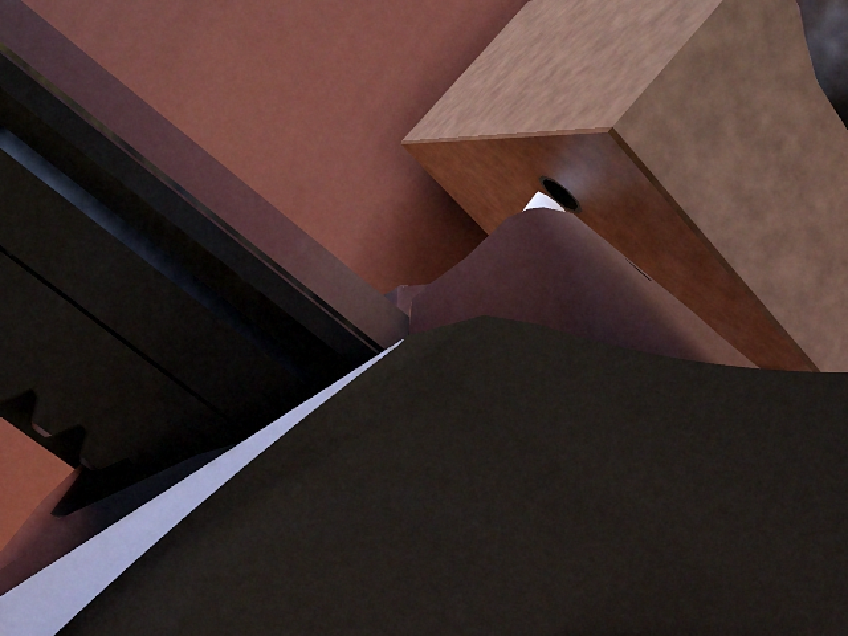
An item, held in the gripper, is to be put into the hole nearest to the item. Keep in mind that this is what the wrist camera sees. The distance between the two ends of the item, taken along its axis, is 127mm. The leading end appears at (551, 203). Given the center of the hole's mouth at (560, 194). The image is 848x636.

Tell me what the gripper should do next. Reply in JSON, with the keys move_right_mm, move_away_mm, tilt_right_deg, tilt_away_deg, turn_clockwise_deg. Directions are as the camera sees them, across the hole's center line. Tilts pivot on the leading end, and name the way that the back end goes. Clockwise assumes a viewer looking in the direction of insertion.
{"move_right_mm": 0.1, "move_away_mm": -2.4, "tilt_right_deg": -4, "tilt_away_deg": -5, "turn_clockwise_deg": 0}
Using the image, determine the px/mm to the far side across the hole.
2.2
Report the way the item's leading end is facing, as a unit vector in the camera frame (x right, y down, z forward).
[0.61, -0.79, 0.02]
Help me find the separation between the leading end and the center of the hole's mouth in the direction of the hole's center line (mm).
1.0
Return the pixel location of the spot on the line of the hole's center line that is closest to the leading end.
(555, 200)
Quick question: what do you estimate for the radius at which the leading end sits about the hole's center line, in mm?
2.4
